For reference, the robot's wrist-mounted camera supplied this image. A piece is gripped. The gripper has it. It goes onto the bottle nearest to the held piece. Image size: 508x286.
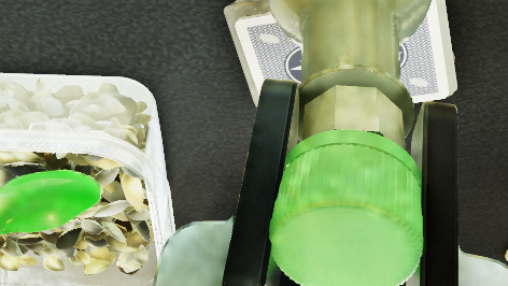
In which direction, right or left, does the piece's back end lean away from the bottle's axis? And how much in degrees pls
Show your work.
Leading end at [350, 181]
10 mm back along its center line: [346, 225]
If it were straight, that would be at [351, 226]
The difference has a component of 4.7 px left
At about 5.77 px/mm, that's 4.7 / 5.77 = 0.8 mm
Its back end leans asin(0.8 / 10) = 5° that way, so its leading end points right
So: left, 5 degrees
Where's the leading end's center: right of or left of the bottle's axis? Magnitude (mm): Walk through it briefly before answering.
Leading end at [350, 181], bottle at [351, 167]
Gap along the axis ≈ 3.3 mm
Pushed straight on, it lands at [350, 167]
Its miss has a component of 1.2 px left
Scale that way ≈ 5.25 px/mm
Offset = 1.2 / 5.25 = 0.2 mm
So: left, 0.2 mm
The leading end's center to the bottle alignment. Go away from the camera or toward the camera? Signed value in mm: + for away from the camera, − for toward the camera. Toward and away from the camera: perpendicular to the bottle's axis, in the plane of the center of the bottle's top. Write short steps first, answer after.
Leading end at [350, 181], bottle at [351, 167]
Gap along the axis ≈ 3.3 mm
Pushed straight on, it lands at [350, 167]
Its miss has a component of 0.4 px toward the camera
Scale that way ≈ 3.64 px/mm
Offset = 0.4 / 3.64 = 0.1 mm
So: 0.1
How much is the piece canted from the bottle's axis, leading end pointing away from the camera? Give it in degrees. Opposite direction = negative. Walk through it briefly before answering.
Leading end at [350, 181]
10 mm back along its center line: [346, 225]
If it were straight, that would be at [351, 226]
The difference has a component of 1.2 px toward the camera
At about 3.73 px/mm, that's 1.2 / 3.73 = 0.3 mm
Its back end leans asin(0.3 / 10) = 2° that way, so its leading end points away from the camera
So: 2
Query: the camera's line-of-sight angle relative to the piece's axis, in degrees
47 degrees
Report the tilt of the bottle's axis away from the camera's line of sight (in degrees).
48 degrees
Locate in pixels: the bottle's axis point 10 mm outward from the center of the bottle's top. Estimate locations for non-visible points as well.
[352, 211]
